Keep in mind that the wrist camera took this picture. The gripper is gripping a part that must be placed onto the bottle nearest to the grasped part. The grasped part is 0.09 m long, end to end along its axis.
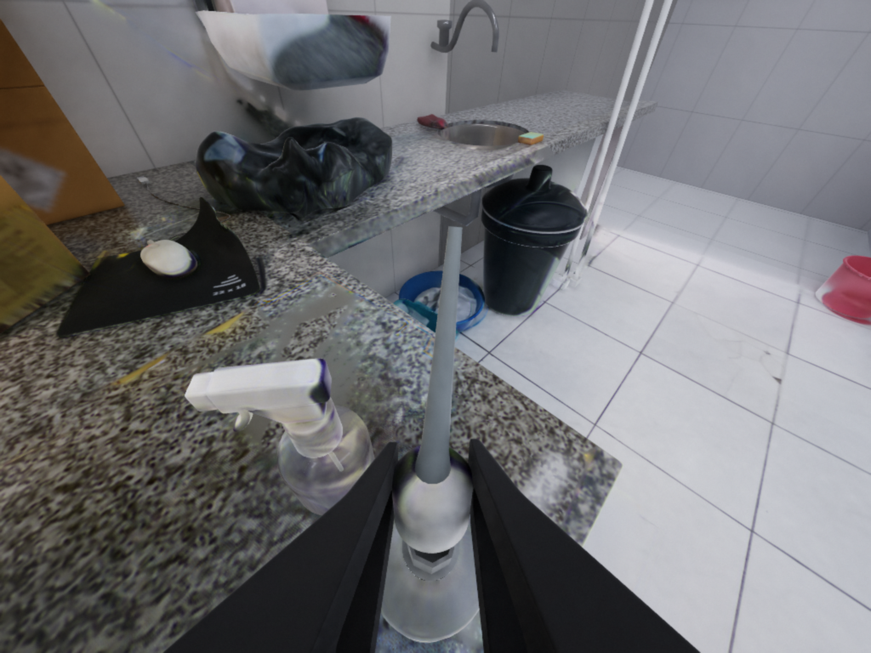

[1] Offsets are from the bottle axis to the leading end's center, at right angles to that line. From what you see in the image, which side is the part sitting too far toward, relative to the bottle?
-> The left

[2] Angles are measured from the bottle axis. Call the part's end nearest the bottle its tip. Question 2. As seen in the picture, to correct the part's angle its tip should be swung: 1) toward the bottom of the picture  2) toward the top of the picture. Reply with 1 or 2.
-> 2

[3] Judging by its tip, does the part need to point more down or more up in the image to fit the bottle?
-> up

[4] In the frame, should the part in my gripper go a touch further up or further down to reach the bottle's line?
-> down
